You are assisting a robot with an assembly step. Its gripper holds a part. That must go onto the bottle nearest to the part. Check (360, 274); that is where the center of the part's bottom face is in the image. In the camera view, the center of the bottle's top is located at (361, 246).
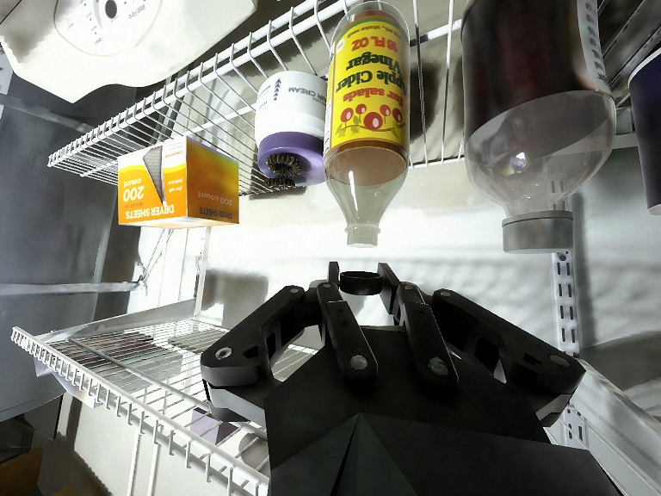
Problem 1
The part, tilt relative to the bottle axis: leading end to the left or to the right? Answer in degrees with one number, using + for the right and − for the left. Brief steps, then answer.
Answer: Leading end at (360, 274)
10 mm back along its center line: (360, 288)
If it were straight, that would be at (360, 288)
The difference has a component of 0.1 px to the right
At about 1.43 px/mm, that's 0.1 / 1.43 = 0.1 mm
Its back end leans asin(0.1 / 10) = 1° that way, so its leading end points to the left
Answer: -1
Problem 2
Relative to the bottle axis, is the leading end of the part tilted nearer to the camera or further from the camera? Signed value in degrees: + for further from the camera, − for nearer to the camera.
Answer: -10
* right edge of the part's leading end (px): (382, 275)
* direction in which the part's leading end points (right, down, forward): [0.03, -1.00, -0.05]
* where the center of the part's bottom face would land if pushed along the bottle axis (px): (362, 243)
